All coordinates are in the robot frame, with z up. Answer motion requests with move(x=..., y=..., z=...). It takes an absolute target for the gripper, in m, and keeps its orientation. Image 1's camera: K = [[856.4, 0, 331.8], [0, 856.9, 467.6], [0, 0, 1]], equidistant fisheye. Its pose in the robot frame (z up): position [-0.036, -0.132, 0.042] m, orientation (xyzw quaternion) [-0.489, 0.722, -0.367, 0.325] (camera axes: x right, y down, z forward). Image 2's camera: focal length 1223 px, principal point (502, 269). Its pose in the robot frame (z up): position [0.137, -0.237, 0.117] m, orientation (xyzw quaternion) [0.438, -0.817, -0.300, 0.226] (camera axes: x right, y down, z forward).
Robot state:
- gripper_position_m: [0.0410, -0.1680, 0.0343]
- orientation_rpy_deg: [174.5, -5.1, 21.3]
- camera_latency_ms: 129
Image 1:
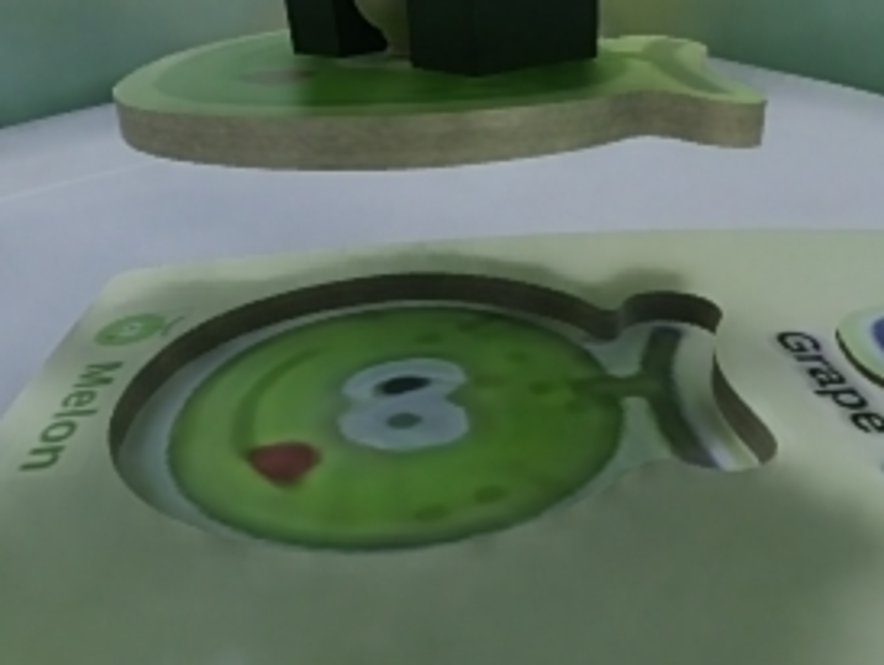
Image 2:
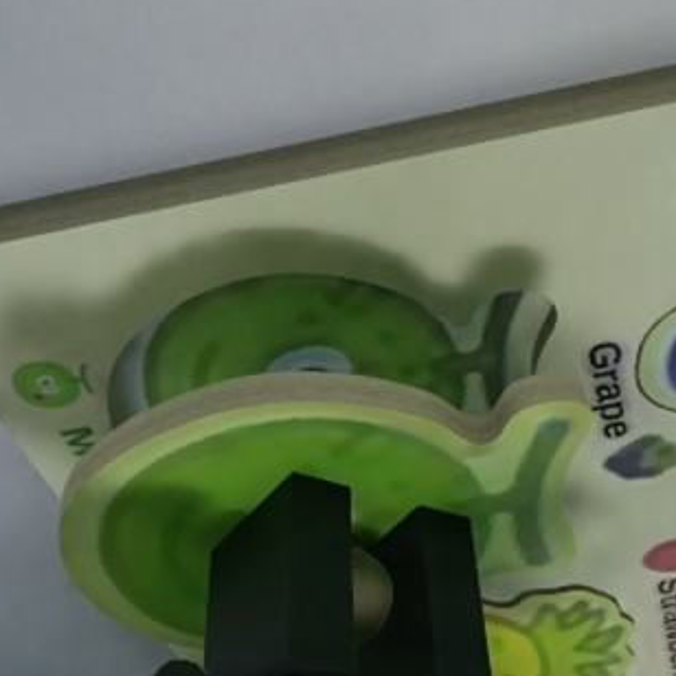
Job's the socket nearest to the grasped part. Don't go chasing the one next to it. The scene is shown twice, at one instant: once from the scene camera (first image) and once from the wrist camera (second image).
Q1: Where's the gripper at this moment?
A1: [0.0410, -0.1680, 0.0343]
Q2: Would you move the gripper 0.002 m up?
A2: move(x=0.0410, y=-0.1680, z=0.0363)
